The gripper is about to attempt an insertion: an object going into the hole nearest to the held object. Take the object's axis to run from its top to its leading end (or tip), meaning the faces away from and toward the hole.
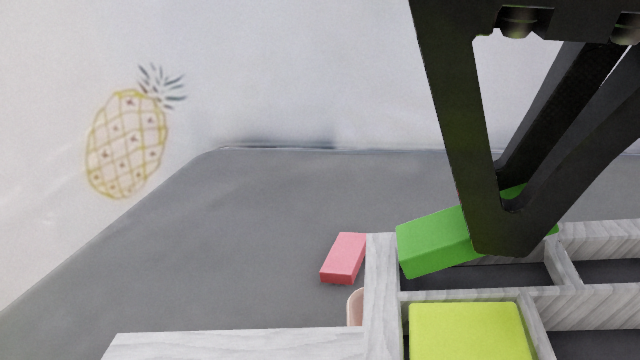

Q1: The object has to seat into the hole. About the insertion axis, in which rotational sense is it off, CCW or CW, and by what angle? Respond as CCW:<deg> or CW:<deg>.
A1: CCW:2
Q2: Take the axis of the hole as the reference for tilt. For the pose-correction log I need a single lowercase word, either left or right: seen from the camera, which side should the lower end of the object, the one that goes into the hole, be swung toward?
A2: left
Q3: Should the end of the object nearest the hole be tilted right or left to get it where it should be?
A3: left
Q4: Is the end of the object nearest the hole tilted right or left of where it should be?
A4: right
